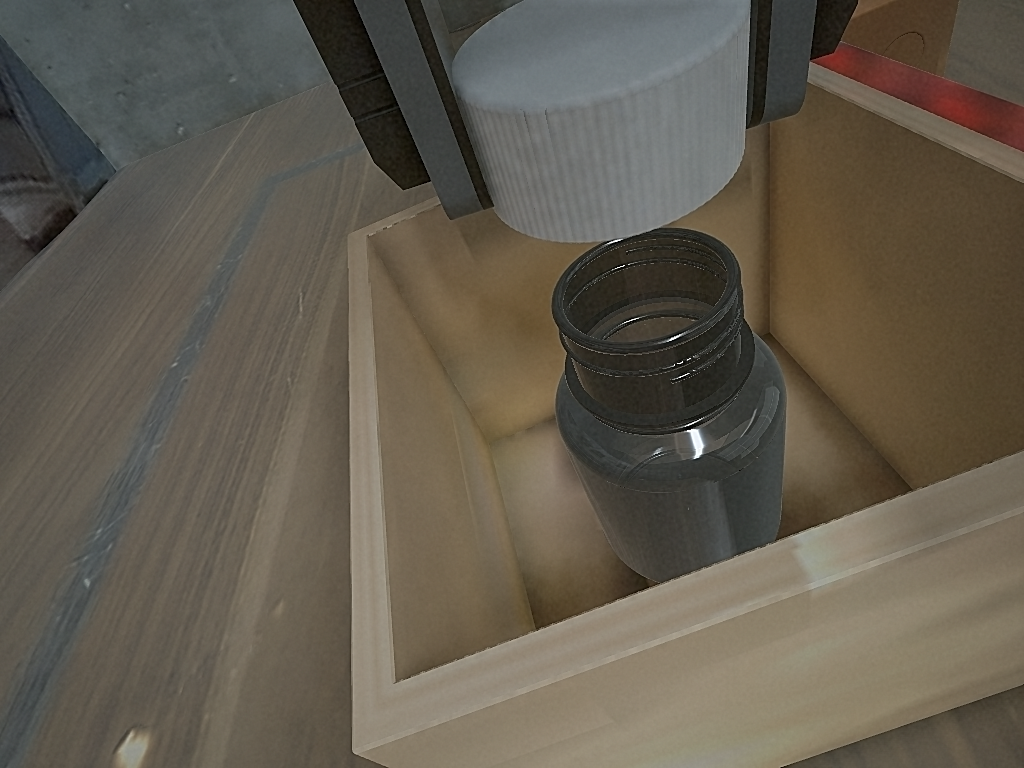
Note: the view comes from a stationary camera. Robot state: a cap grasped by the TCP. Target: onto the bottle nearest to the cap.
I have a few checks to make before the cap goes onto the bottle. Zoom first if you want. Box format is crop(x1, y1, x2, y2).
crop(400, 0, 860, 460)
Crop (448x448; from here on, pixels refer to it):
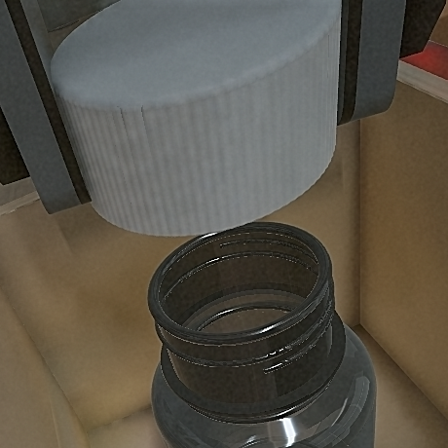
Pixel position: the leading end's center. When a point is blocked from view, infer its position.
(203, 157)
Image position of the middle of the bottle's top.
(233, 274)
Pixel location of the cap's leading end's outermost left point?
(86, 186)
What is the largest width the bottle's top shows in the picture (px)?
191
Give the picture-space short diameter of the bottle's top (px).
115
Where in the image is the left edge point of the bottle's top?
(144, 295)
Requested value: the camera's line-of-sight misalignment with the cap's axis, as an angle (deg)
59
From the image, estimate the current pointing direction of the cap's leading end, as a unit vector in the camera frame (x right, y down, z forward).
[0.26, 0.61, 0.75]
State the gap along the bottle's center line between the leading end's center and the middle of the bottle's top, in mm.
22.9
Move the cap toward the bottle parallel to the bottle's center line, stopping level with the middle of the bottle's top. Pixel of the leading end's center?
(228, 276)
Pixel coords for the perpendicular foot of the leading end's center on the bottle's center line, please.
(209, 155)
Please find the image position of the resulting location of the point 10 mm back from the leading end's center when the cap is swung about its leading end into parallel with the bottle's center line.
(189, 90)
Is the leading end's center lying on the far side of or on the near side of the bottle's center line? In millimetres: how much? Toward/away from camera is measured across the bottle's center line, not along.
0.3 mm to the near side
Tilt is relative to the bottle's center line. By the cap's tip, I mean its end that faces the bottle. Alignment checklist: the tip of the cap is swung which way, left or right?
left
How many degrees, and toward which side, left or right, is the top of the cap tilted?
3 degrees, right
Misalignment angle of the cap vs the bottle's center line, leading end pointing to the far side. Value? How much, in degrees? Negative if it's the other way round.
4
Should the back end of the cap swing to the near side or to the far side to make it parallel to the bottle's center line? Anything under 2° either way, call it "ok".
far side
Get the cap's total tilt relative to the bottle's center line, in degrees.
5
